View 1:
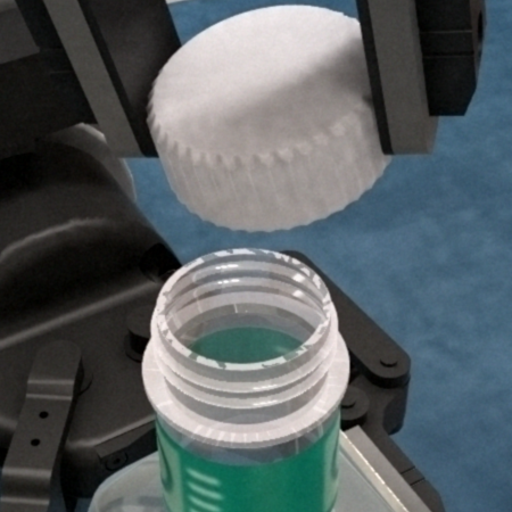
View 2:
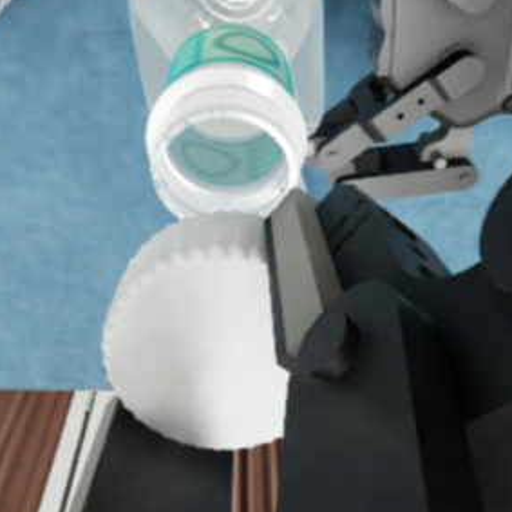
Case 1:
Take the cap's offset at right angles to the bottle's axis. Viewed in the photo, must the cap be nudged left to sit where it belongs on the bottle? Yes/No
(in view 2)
Yes
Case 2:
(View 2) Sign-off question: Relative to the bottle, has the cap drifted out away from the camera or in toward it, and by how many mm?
Out away from the camera, 7.8 mm
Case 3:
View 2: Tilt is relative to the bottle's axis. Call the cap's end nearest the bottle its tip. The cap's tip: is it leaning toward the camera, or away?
away
